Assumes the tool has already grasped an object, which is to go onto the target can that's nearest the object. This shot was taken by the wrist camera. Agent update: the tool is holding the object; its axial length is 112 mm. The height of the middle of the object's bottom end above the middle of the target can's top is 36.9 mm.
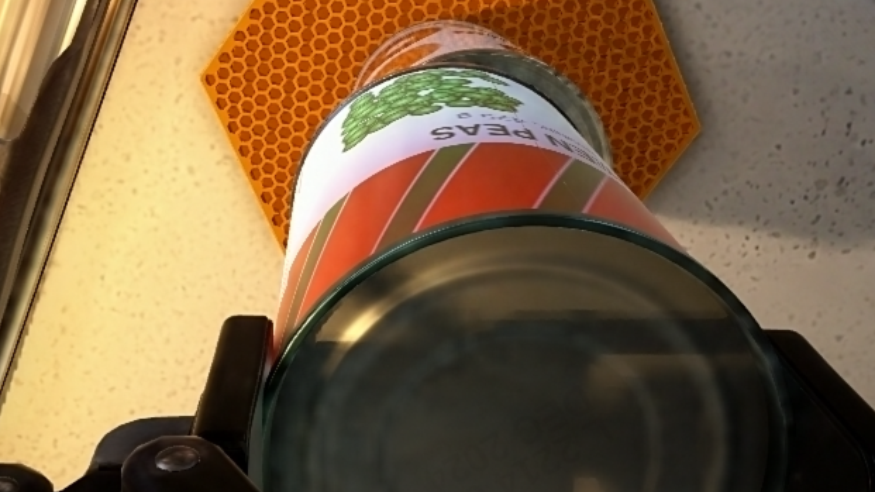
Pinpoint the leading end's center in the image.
[444, 214]
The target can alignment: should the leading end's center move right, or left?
right
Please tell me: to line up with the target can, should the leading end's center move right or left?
right
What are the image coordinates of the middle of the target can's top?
[480, 181]
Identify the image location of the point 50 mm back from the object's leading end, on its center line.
[469, 296]
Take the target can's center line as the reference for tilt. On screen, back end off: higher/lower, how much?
Lower, 4°
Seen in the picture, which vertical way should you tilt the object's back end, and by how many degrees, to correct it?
Up, 4°
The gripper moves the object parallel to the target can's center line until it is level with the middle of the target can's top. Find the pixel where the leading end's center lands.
[432, 180]
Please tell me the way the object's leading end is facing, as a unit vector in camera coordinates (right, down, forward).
[0.01, -0.26, 0.96]
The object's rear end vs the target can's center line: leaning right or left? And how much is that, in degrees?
0 deg
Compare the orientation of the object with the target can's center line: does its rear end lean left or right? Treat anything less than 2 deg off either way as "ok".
ok
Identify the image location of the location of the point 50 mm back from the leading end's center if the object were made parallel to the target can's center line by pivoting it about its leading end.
[467, 280]
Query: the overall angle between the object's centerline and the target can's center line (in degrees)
4 deg
